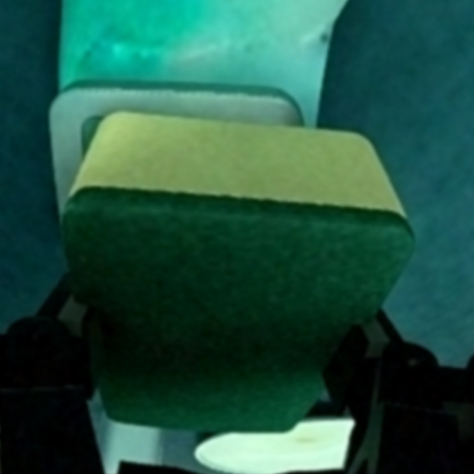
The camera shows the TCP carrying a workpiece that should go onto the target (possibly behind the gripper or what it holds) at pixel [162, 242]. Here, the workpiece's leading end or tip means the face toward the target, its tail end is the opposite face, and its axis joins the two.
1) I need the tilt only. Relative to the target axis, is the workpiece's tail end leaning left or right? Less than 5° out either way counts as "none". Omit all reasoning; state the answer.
none
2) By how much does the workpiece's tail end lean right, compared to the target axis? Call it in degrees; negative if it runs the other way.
1
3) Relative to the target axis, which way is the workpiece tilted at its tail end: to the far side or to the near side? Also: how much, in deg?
0°
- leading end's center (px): [218, 275]
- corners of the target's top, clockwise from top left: [30, 79], [310, 102], [247, 338], [76, 318]
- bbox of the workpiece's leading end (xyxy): [95, 107, 379, 362]
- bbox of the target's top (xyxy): [30, 79, 310, 338]
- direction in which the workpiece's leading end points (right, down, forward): [0.07, -0.56, 0.83]
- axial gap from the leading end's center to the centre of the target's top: 9.5 mm
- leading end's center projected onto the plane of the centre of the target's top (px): [219, 251]
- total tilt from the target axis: 1°
